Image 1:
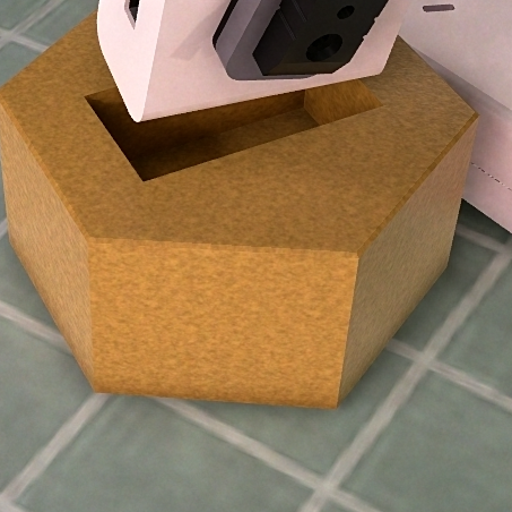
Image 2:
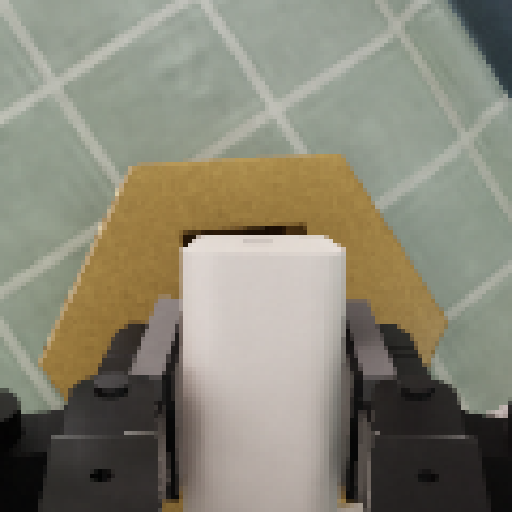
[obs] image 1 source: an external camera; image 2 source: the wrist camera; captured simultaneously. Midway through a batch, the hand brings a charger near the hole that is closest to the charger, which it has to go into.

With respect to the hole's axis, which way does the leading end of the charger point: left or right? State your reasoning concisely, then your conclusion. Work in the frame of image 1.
Leading end at (235, 60)
10 mm back along its center line: (245, 24)
If it were straight, that would be at (237, 17)
The difference has a component of 7.8 px right
At about 5.37 px/mm, that's 7.8 / 5.37 = 1.5 mm
Its tail end leans asin(1.5 / 10) = 9° that way, so its leading end points left
Final answer: Left

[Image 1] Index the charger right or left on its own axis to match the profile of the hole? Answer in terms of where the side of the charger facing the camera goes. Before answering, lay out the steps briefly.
Across its leading end, its midline runs from (116, 83) to (349, 39)
Matched to the hole, that would run from (119, 90) to (345, 32)
So it's rolled about 4° left
Final answer: Right

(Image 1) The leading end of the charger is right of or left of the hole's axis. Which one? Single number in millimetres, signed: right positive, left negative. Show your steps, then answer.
Leading end at (235, 60), hole at (232, 100)
Gap along the axis ≈ 9.6 mm
Pushed straight in, it lands at (233, 100)
Its miss has a component of 1.1 px right
Scale that way ≈ 5.08 px/mm
Offset = 1.1 / 5.08 = 0.2 mm
Final answer: 0.2

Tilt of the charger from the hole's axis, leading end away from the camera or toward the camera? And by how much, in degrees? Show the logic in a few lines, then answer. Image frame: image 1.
Leading end at (235, 60)
10 mm back along its center line: (245, 24)
If it were straight, that would be at (237, 17)
The difference has a component of 5.1 px toward the camera
At about 3.14 px/mm, that's 5.1 / 3.14 = 1.6 mm
Its tail end leans asin(1.6 / 10) = 9° that way, so its leading end points away from the camera
Final answer: 9° away
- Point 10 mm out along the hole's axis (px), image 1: (234, 59)
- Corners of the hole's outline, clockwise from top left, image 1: (83, 96), (311, 28), (384, 105), (143, 182)
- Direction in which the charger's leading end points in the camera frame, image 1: [-0.09, 0.56, 0.82]
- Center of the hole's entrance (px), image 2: (253, 343)
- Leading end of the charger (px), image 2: (262, 350)
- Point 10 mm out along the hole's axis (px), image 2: (262, 349)
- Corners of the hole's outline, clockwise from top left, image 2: (181, 232), (306, 223), (321, 447), (200, 463)
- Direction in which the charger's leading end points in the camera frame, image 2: [-0.02, -0.09, 1.00]
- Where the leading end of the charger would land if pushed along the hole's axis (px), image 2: (253, 344)

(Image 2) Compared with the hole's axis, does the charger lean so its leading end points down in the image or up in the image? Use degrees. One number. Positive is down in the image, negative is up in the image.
-4

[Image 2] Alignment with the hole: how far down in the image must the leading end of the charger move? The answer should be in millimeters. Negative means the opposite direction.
-0.3

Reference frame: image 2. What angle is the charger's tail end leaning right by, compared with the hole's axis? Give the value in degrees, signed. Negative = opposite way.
-12
